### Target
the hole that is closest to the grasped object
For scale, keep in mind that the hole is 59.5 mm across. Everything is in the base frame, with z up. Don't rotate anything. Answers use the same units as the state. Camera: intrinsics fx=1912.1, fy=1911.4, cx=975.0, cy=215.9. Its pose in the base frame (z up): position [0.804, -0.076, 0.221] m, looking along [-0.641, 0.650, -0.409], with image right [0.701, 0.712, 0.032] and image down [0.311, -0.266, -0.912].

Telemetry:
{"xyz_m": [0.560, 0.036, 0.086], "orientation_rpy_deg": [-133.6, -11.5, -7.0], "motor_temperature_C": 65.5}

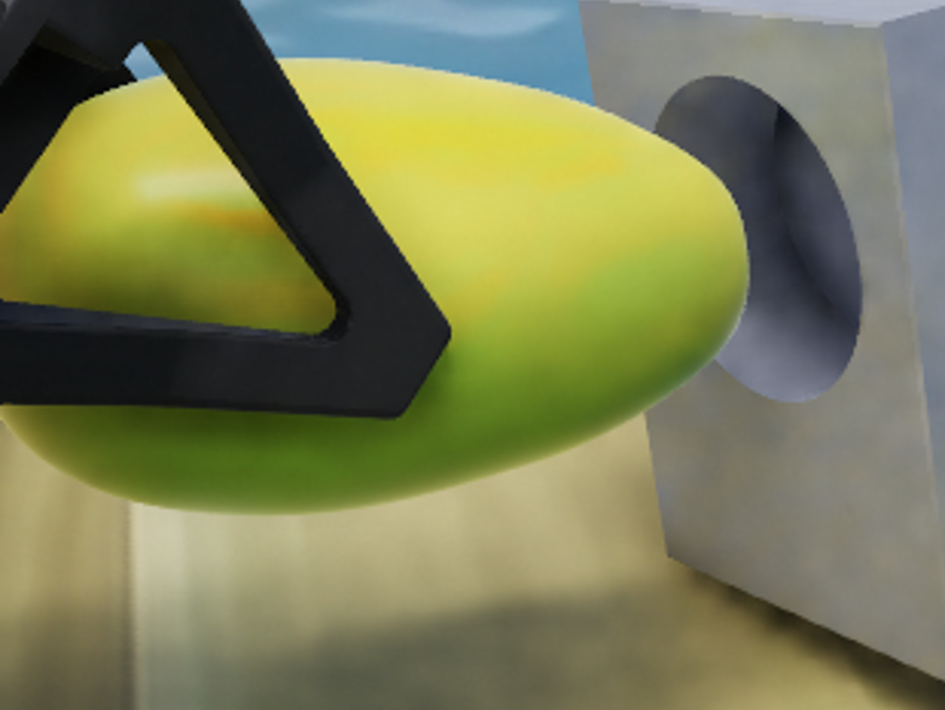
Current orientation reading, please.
[-133.6, -11.5, -7.0]

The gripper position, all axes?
[0.560, 0.036, 0.086]

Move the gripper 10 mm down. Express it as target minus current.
[0.000, 0.000, -0.010]

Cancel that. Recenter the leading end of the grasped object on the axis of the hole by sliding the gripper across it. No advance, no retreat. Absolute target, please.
[0.557, 0.036, 0.086]
